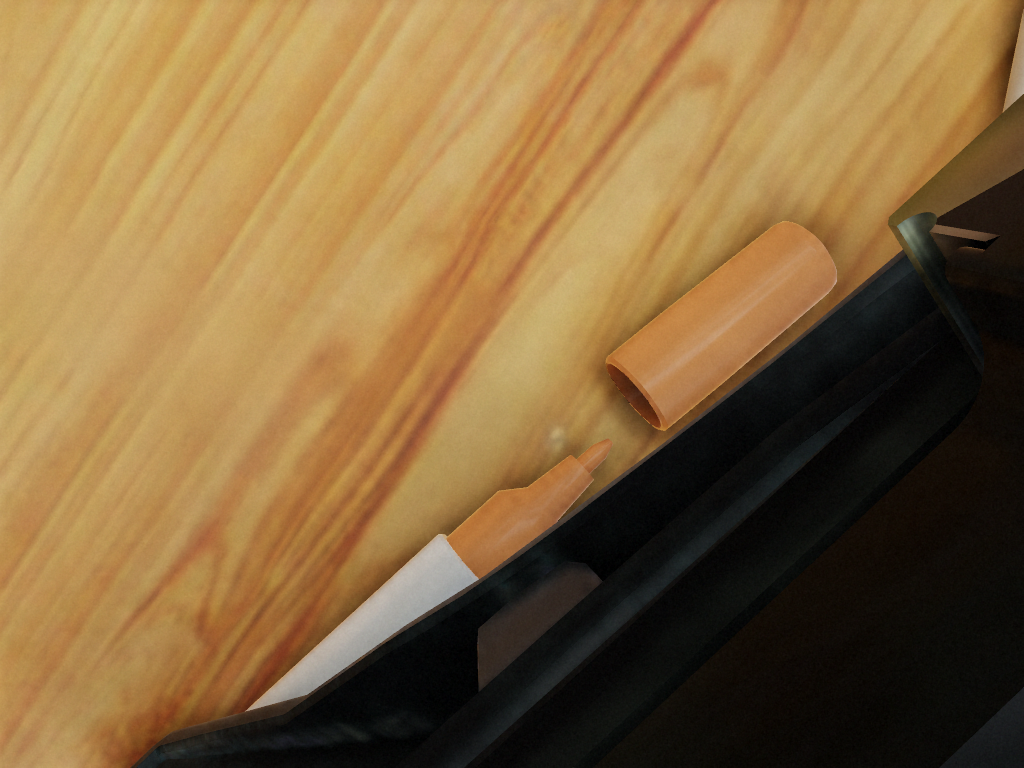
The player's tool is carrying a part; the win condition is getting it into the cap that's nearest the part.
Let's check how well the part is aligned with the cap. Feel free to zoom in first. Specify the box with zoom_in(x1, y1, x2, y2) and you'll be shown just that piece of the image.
zoom_in(410, 380, 750, 720)
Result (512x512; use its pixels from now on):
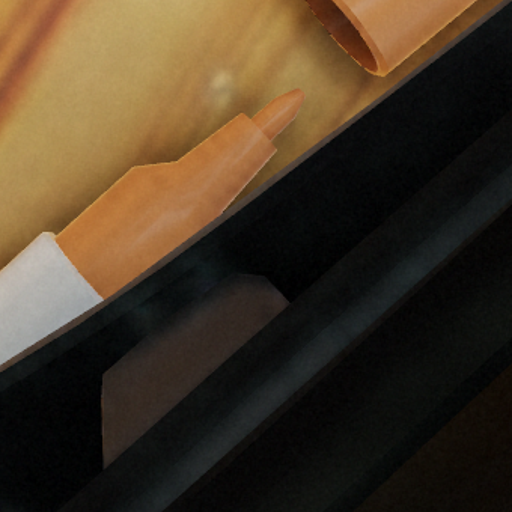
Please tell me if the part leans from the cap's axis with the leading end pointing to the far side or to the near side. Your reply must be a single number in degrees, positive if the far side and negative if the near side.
-3
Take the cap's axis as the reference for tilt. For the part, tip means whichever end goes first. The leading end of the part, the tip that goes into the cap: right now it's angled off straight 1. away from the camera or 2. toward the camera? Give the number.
2
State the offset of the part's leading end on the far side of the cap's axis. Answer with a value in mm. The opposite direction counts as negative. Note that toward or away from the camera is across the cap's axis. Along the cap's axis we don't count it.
-1.8
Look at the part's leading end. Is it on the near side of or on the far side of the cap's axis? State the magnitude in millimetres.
1.8 mm to the near side
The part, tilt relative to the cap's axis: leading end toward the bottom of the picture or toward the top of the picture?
up
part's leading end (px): (302, 92)
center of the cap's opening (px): (336, 23)
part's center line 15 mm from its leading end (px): (173, 210)
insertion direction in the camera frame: [0.78, -0.62, 0.11]
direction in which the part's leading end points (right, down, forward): [0.74, -0.67, 0.07]
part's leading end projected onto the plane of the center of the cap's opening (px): (359, 44)
